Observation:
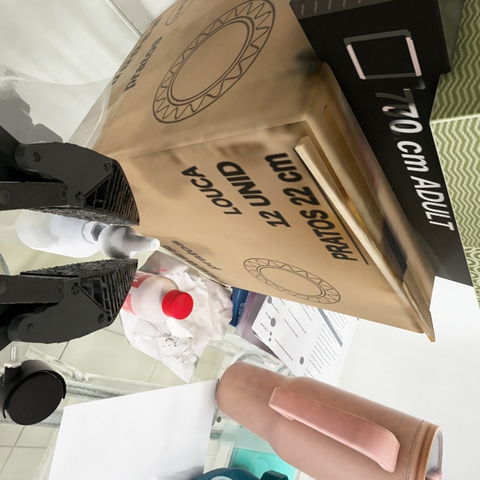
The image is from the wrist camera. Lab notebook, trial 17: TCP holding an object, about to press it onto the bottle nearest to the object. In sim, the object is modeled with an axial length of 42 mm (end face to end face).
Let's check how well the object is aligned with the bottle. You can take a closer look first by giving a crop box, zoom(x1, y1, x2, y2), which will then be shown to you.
zoom(50, 190, 160, 300)
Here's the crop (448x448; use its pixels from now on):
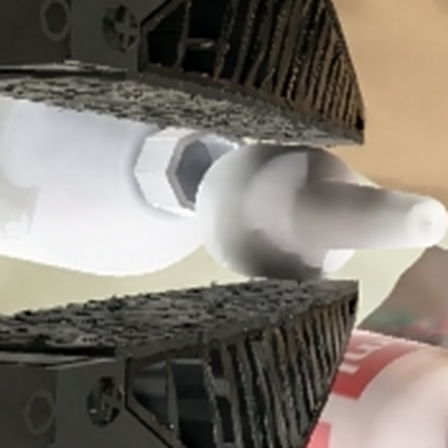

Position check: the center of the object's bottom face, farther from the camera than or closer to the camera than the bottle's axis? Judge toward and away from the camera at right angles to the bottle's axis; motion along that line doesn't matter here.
closer

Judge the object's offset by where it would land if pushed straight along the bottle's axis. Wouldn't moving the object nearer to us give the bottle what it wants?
No

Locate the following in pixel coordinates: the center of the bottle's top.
[212, 172]

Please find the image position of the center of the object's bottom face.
[257, 210]

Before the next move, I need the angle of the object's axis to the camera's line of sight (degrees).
29 degrees

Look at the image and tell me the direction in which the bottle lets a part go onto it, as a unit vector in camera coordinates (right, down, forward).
[-0.74, -0.05, 0.67]

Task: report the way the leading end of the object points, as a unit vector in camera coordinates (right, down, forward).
[-0.76, -0.03, 0.65]

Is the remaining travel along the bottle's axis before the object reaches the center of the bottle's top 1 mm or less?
no

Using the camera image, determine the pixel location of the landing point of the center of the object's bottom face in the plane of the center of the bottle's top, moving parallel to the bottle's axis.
[188, 202]

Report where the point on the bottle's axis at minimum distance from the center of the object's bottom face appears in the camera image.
[282, 177]
